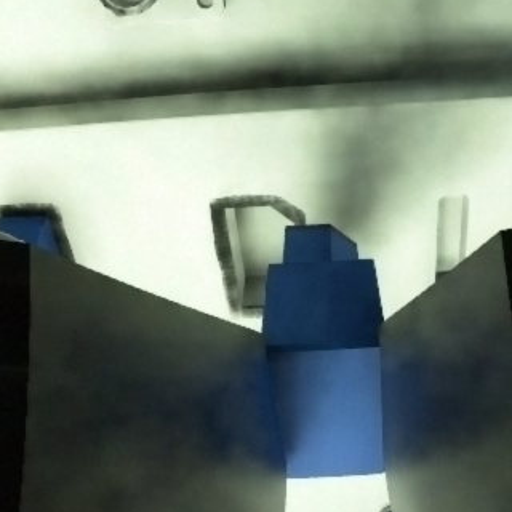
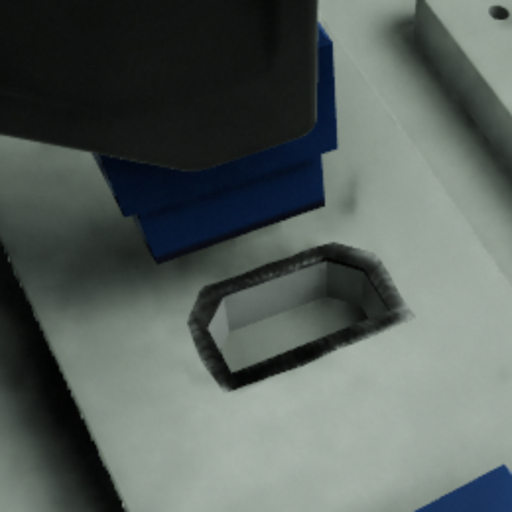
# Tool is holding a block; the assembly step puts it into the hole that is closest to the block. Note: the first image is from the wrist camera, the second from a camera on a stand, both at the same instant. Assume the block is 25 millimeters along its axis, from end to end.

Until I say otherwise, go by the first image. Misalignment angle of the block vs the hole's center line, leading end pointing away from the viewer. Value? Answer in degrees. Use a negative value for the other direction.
+3

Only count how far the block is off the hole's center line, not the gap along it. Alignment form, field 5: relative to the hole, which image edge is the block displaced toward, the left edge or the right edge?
Right edge

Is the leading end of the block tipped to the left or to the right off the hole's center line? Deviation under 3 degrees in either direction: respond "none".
none

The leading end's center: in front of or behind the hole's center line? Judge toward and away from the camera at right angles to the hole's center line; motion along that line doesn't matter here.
In front

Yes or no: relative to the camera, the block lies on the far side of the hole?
No
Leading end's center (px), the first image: (324, 282)
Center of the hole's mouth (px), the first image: (265, 260)
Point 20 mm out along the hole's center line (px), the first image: (259, 352)
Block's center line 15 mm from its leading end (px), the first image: (327, 356)
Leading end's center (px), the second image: (226, 202)
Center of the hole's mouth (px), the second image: (295, 307)
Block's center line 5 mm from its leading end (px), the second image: (220, 173)
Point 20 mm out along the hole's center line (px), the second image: (290, 197)
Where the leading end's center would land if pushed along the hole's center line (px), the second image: (234, 259)
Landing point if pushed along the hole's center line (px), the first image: (321, 238)
